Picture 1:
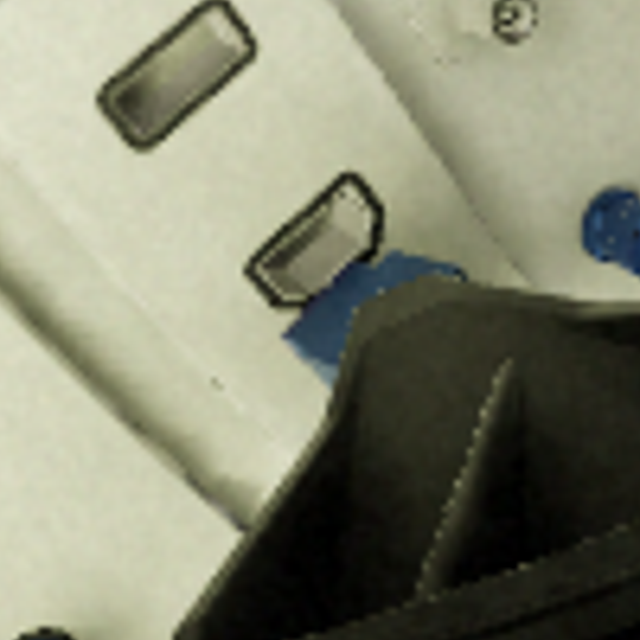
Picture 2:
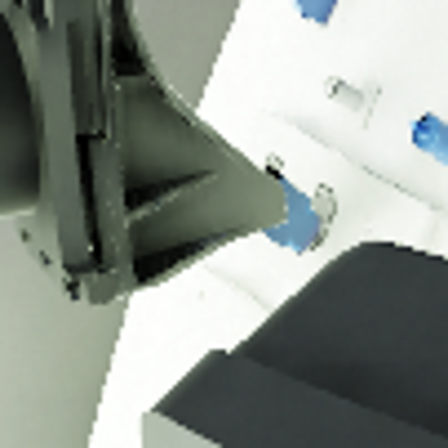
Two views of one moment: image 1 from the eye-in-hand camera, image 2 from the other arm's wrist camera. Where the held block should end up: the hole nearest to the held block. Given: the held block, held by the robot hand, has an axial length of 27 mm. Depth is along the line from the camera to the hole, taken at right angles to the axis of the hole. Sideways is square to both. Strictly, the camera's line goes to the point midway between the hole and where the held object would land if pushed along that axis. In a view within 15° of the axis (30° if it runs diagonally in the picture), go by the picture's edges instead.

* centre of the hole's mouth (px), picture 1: (321,249)
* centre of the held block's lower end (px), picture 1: (329,315)
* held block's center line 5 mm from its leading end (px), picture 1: (347,321)
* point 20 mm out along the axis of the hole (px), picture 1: (382,294)
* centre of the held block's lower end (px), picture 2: (308,234)
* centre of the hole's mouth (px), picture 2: (318,218)
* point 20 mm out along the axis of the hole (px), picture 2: (281,200)
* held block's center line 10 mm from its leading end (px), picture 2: (290,219)
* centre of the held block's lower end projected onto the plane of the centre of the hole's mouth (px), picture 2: (320,240)
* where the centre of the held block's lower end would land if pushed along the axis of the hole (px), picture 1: (310,299)

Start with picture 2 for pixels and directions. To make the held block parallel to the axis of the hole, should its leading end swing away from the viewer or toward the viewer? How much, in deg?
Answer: away, 2.4 deg

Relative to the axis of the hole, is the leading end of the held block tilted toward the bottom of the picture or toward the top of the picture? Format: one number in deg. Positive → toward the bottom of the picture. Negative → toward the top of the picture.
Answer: 12.1

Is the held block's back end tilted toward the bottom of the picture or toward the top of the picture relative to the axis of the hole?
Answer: up

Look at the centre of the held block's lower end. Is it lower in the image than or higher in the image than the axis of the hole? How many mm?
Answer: lower, 6.8 mm

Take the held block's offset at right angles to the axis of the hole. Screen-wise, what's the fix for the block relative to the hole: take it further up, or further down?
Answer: Take it further up on the screen.

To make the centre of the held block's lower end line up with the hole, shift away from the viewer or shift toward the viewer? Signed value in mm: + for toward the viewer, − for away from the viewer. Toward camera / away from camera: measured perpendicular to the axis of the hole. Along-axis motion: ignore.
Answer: -4.9
